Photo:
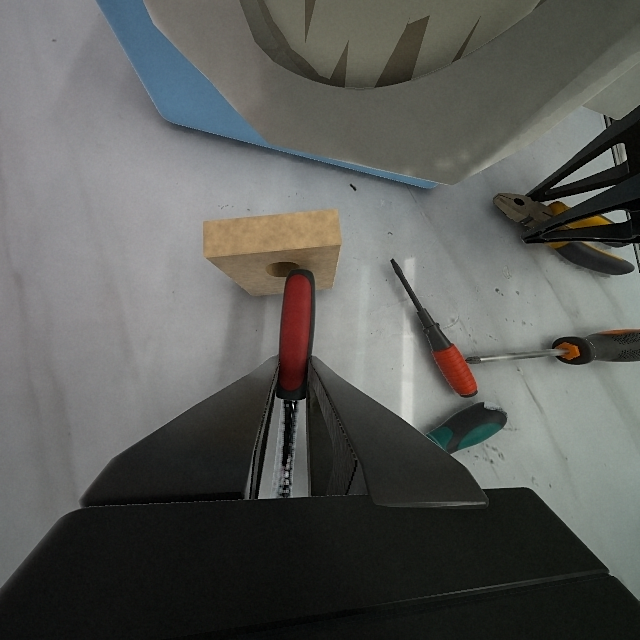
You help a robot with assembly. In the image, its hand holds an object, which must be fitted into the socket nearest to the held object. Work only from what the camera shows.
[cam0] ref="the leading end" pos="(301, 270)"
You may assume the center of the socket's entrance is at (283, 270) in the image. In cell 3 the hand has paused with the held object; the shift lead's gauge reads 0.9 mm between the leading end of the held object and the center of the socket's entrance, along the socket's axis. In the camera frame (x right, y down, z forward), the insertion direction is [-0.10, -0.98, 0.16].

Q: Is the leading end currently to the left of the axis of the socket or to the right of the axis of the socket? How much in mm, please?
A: Right, 10.1 mm
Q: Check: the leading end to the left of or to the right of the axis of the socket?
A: Right
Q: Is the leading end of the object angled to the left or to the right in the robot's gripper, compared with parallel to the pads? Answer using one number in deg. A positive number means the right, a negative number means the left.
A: -1
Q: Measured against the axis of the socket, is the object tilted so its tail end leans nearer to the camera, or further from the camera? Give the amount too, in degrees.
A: 0°
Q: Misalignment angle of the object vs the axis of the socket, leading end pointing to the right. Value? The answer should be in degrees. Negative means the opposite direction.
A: 10
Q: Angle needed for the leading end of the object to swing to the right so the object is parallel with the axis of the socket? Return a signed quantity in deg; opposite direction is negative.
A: -10
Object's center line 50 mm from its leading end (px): (293, 360)
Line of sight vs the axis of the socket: 66°
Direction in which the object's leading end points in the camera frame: [0.08, -0.98, 0.17]
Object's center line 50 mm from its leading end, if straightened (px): (310, 360)
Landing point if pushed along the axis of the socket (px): (301, 269)
